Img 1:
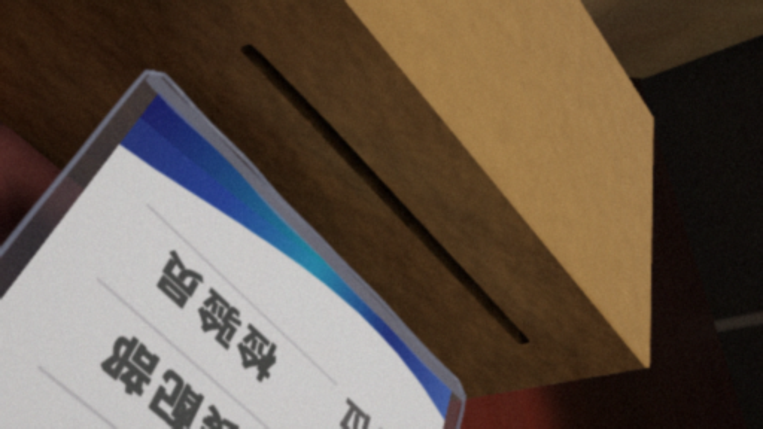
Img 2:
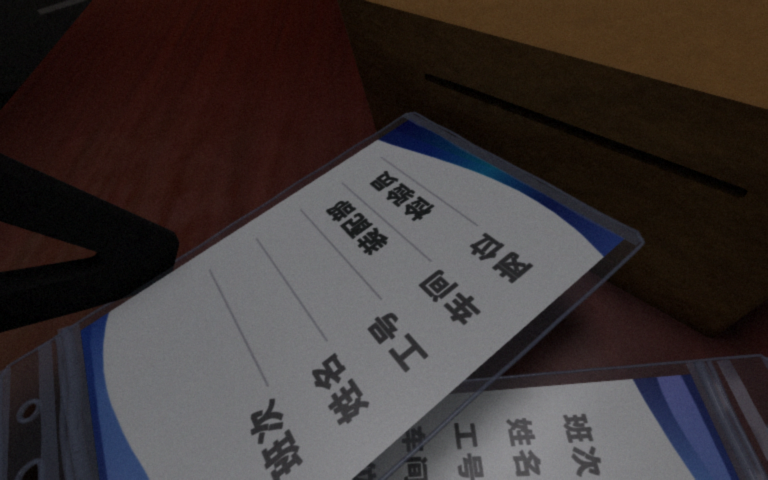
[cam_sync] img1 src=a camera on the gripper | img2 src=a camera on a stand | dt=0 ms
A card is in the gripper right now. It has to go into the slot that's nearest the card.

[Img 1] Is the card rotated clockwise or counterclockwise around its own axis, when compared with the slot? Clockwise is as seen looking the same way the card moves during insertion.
counterclockwise
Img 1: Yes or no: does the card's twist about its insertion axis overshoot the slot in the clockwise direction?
No
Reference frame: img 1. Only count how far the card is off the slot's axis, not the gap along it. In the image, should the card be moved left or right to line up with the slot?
Right
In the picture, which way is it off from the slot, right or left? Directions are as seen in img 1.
left
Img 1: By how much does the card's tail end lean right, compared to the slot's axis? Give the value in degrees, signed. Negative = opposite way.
-4
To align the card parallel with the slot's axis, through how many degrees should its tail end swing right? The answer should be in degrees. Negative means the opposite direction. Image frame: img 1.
4
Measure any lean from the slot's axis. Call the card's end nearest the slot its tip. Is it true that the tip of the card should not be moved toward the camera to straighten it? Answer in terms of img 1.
No
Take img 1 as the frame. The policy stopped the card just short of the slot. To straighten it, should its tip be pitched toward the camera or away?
Its tip should be pitched toward the camera.
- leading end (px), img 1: (325, 242)
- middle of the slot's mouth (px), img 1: (405, 215)
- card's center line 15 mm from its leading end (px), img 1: (294, 317)
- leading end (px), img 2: (502, 159)
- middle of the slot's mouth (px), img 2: (549, 121)
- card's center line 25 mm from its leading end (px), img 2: (421, 218)
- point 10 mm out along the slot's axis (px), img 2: (522, 150)
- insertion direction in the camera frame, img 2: [0.69, -0.67, 0.27]
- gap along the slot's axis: 7 mm
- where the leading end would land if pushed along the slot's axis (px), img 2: (521, 140)
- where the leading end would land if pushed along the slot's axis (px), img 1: (337, 204)
